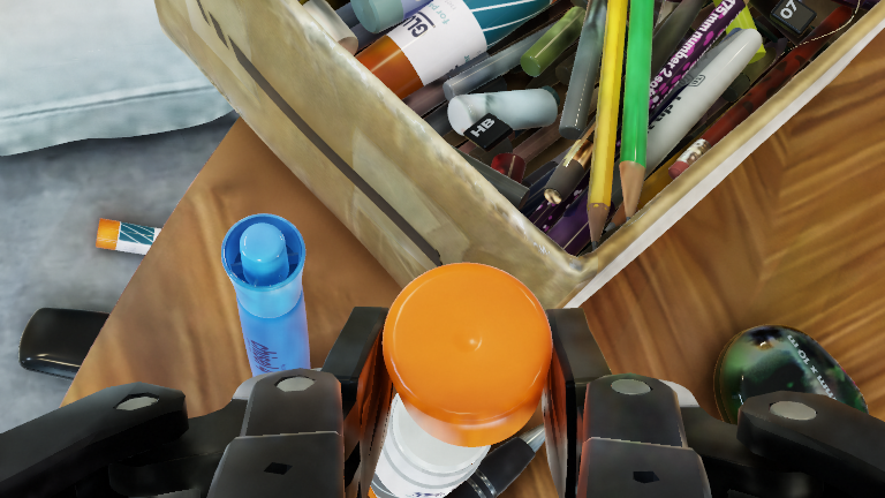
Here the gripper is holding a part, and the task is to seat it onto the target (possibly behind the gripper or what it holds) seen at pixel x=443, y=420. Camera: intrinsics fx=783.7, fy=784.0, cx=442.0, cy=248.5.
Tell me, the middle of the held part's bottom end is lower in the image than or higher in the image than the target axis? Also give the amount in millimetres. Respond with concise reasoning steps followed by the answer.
Bottom at (469, 374), target at (443, 420)
Gap along the axis ≈ 33.8 mm
Pushed straight on, it lands at (443, 410)
Its miss has a component of 10.0 px up in the image
Scale that way ≈ 4.4 px/mm
Offset = 10.0 / 4.4 = 2.3 mm
Answer: higher, 2.3 mm
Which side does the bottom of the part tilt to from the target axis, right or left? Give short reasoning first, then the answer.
Bottom at (469, 374)
20 mm back along its center line: (470, 347)
If it were straight, that would be at (491, 344)
The difference has a component of 20.6 px left
At about 5.93 px/mm, that's 20.6 / 5.93 = 3.5 mm
Its tail end leans asin(3.5 / 20) = 10° that way, so its bottom points right
Answer: right
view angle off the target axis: 14°
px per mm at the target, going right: 4.3
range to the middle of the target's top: 18.2 cm
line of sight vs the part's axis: 13°
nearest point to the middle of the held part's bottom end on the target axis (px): (469, 385)
